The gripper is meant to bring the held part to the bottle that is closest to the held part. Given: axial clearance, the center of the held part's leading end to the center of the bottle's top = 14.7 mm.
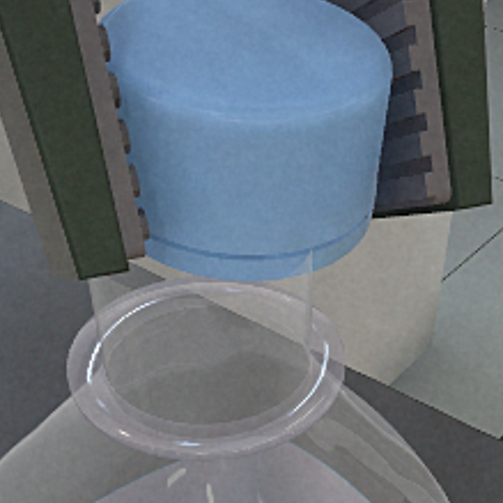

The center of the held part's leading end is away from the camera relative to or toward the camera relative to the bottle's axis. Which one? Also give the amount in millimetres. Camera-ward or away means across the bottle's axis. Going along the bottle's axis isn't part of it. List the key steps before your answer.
Lower end at (239, 199), bottle at (208, 353)
Gap along the axis ≈ 14.7 mm
Pushed straight on, it lands at (243, 301)
Its miss has a component of 50.1 px away from the camera
Scale that way ≈ 4.9 px/mm
Offset = 50.1 / 4.9 = 10.2 mm
So: Away, 10.2 mm
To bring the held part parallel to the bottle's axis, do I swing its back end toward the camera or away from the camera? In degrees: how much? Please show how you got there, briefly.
Lower end at (239, 199)
10 mm back along its center line: (242, 120)
If it were straight, that would be at (237, 117)
The difference has a component of 2.5 px toward the camera
At about 4.14 px/mm, that's 2.5 / 4.14 = 0.6 mm
Its back end leans asin(0.6 / 10) = 3° that way, so its lower end points away from the camera
So: Away, 3°
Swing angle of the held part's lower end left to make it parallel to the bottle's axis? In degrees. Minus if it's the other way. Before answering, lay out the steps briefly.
Lower end at (239, 199)
10 mm back along its center line: (242, 120)
If it were straight, that would be at (237, 117)
The difference has a component of 4.9 px right
At about 9.14 px/mm, that's 4.9 / 9.14 = 0.5 mm
Its back end leans asin(0.5 / 10) = 3° that way, so its lower end points left
So: -3
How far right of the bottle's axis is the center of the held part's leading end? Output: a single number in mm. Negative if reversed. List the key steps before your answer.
Lower end at (239, 199), bottle at (208, 353)
Gap along the axis ≈ 14.7 mm
Pushed straight on, it lands at (243, 301)
Its miss has a component of 37.1 px right
Scale that way ≈ 7.97 px/mm
Offset = 37.1 / 7.97 = 4.7 mm
So: 4.7
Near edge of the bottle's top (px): (210, 452)
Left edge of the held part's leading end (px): (103, 195)
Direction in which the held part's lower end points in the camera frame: [-0.11, 0.65, 0.75]
